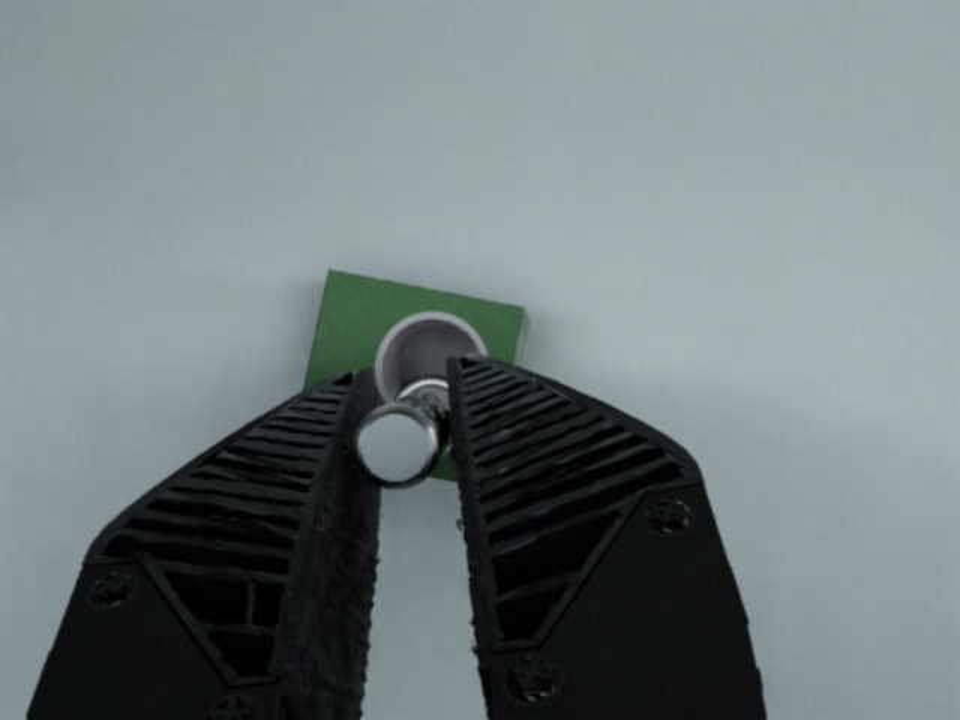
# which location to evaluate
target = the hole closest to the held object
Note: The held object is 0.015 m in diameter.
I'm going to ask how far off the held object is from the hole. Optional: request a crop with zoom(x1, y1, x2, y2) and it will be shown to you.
zoom(230, 260, 570, 600)
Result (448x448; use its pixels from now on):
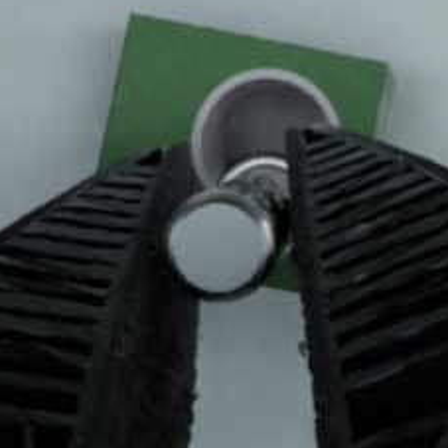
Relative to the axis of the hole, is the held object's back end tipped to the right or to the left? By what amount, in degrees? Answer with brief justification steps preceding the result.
Leading end at [267, 206]
50 mm back along its center line: [227, 240]
If it were straight, that would be at [198, 203]
The difference has a component of 28.9 px to the right
At about 10.01 px/mm, that's 28.9 / 10.01 = 2.9 mm
Its back end leans asin(2.9 / 50) = 3° that way, so its leading end points to the left
Answer: 3 deg right
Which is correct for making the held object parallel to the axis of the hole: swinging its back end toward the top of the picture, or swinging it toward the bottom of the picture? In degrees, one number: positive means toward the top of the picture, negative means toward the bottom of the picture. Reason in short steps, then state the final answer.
Leading end at [267, 206]
50 mm back along its center line: [227, 240]
If it were straight, that would be at [198, 203]
The difference has a component of 36.9 px toward the bottom of the picture
At about 10.16 px/mm, that's 36.9 / 10.16 = 3.6 mm
Its back end leans asin(3.6 / 50) = 4° that way, so its leading end points toward the top of the picture
Answer: 4
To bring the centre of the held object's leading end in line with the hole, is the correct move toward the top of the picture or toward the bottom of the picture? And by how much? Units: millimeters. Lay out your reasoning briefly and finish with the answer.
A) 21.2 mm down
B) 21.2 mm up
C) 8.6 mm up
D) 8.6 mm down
Leading end at [267, 206], hole at [266, 144]
Gap along the axis ≈ 2.5 mm
Pushed straight in, it lands at [269, 206]
Its miss has a component of 62.1 px toward the bottom of the picture
Scale that way ≈ 7.23 px/mm
Offset = 62.1 / 7.23 = 8.6 mm
Answer: C
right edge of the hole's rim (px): [332, 143]
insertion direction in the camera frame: [0.09, 0.06, 0.99]
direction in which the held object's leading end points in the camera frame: [0.03, -0.01, 1.00]
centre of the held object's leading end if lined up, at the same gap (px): [263, 143]
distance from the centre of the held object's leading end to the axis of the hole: 8.6 mm
